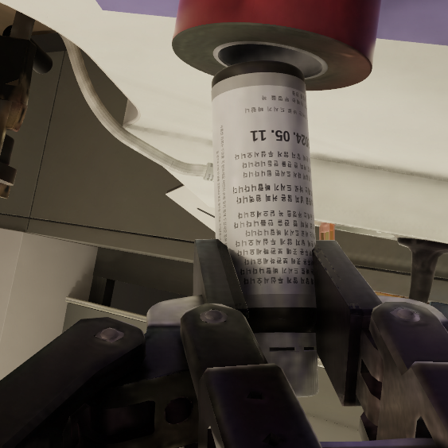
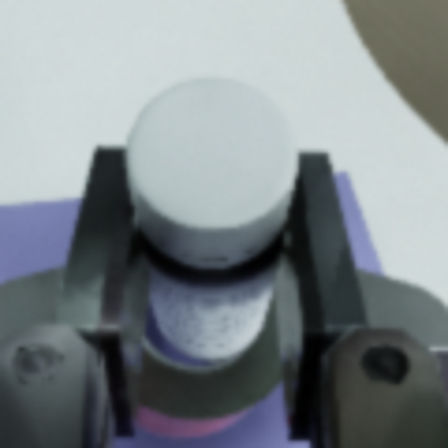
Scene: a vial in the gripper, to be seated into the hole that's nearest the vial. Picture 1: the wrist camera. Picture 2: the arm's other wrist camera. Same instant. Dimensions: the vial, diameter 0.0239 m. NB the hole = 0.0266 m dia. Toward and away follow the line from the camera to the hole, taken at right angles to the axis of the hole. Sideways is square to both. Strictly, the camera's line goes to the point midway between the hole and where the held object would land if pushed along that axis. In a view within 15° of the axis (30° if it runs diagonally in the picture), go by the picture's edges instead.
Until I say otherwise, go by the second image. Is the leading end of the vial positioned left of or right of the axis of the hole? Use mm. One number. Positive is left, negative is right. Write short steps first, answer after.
Leading end at (210, 310), hole at (194, 308)
Gap along the axis ≈ 4.8 mm
Pushed straight in, it lands at (206, 317)
Its miss has a component of 14.4 px right
Scale that way ≈ 4.41 px/mm
Offset = 14.4 / 4.41 = 3.3 mm
So: -3.3

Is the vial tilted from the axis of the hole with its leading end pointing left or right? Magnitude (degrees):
right, 7°

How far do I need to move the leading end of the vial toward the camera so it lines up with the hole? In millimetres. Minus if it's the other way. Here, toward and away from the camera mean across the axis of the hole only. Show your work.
The second image: leading end at (210, 310), hole at (194, 308)
The first image: leading end at (257, 76), hole at (269, 62)
Let g be the gap along the axis, d the offset away from the second image's camera, and s the offset to the right in the second image
s ≈ 3.3 mm
In the second image it looks 1.3 mm out along the axis: 0.39 g + 0.92 d - 0.02 s = 1.3
In the first image it looks 3.9 mm out along the axis: 0.95 g + 0.26 d - 0.16 s = 3.9
Solving: g = 4.8 mm, d = -0.6 mm
So: -0.6

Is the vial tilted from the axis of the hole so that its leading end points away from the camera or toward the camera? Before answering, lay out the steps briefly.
Leading end at (210, 310)
50 mm back along its center line: (211, 231)
If it were straight, that would be at (269, 200)
The difference has a component of 49.5 px toward the camera
At about 5.42 px/mm, that's 49.5 / 5.42 = 9.1 mm
Its rear end leans asin(9.1 / 50) = 10° that way, so its leading end points away from the camera
So: away
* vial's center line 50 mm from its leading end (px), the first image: (266, 271)
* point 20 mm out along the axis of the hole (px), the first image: (257, 136)
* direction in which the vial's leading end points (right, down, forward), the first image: [-0.01, -0.97, 0.24]
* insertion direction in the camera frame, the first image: [0.18, -0.98, 0.13]
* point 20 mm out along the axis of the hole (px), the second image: (211, 274)
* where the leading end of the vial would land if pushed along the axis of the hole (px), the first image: (260, 58)

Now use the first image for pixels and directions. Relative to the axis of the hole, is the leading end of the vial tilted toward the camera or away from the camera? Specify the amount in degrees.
away, 5°

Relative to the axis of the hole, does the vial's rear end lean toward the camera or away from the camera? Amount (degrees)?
toward, 5°
